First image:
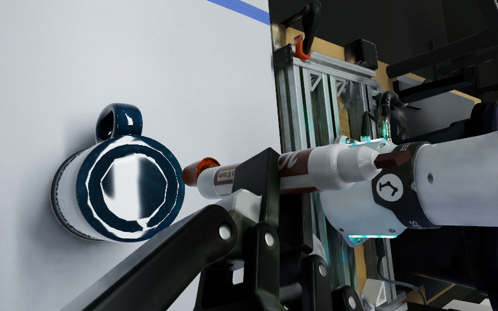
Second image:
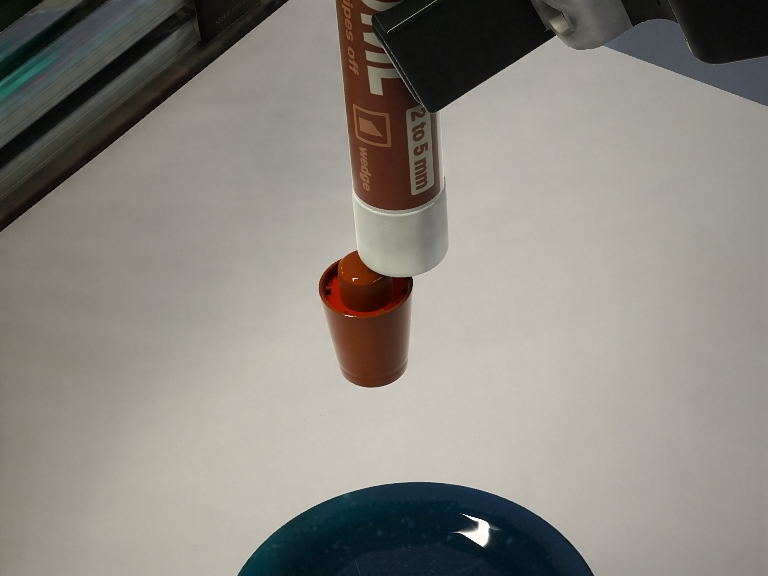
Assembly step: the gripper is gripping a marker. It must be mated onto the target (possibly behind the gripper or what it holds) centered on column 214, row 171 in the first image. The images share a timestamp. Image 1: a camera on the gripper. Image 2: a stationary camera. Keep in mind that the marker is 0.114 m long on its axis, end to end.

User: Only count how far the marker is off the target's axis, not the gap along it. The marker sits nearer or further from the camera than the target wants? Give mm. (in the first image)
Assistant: Nearer, 5.3 mm.

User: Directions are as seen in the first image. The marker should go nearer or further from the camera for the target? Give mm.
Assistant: Further, 5.3 mm.

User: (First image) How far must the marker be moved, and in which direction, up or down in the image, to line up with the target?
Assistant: 6.6 mm up

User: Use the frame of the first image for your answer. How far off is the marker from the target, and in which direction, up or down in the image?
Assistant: 6.6 mm down

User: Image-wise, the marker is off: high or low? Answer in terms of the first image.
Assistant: Low
